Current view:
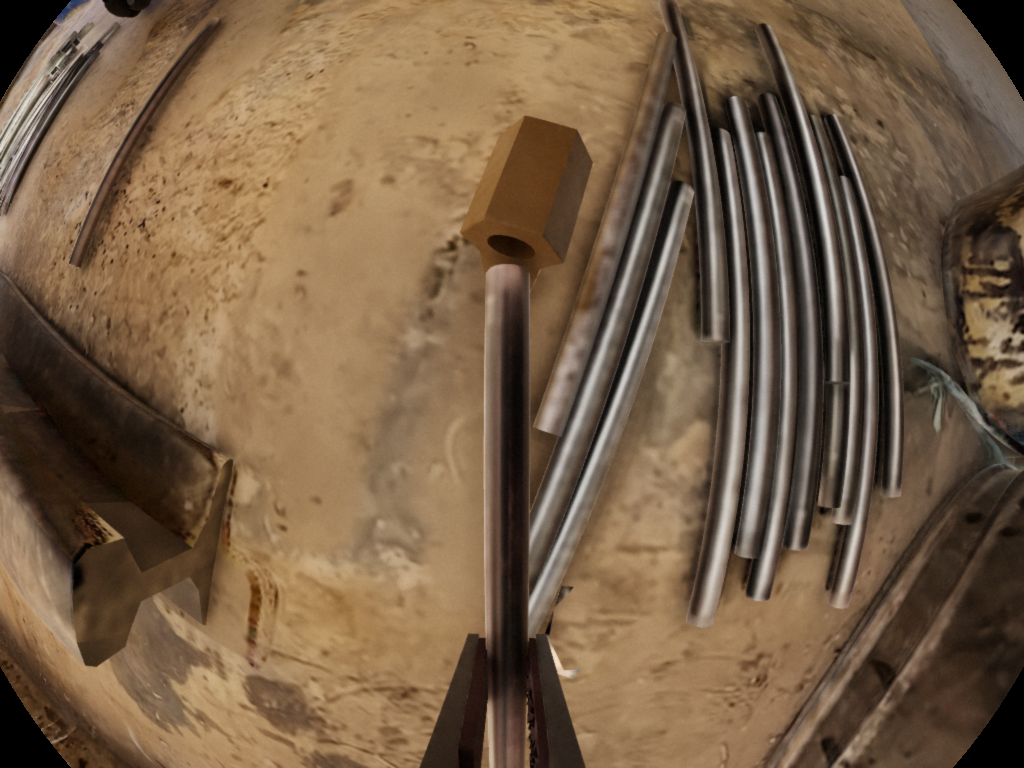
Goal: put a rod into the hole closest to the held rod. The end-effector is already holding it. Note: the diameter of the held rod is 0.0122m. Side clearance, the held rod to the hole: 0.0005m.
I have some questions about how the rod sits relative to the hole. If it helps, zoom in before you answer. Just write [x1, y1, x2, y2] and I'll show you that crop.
[400, 190, 590, 380]
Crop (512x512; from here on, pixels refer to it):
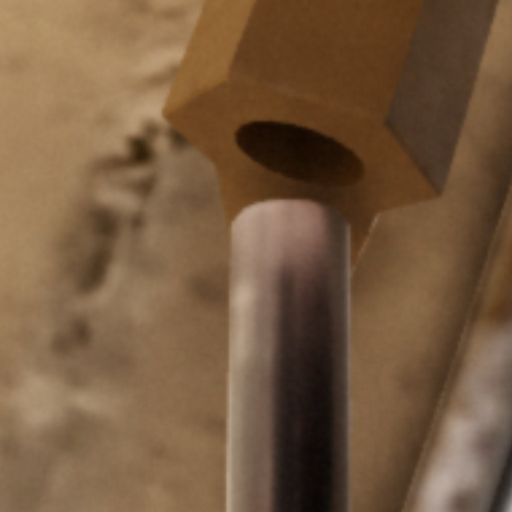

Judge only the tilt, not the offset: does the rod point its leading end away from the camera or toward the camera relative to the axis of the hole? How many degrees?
2.8 deg away

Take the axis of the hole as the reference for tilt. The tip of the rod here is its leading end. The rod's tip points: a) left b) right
a

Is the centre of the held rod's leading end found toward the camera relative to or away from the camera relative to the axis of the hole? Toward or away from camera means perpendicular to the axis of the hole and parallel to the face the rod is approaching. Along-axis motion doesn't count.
Away
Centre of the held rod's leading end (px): x=290, y=218
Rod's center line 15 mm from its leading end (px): x=289, y=355
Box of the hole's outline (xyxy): [234, 121, 365, 186]
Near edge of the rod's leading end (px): x=297, y=196
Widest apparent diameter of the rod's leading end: 118 px
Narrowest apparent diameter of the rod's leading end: 42 px
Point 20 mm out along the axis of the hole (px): x=237, y=342
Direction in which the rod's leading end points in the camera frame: [0.00, -1.00, 0.09]
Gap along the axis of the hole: 3 mm
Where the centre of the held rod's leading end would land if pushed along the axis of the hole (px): x=299, y=189
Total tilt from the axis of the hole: 16.8 deg
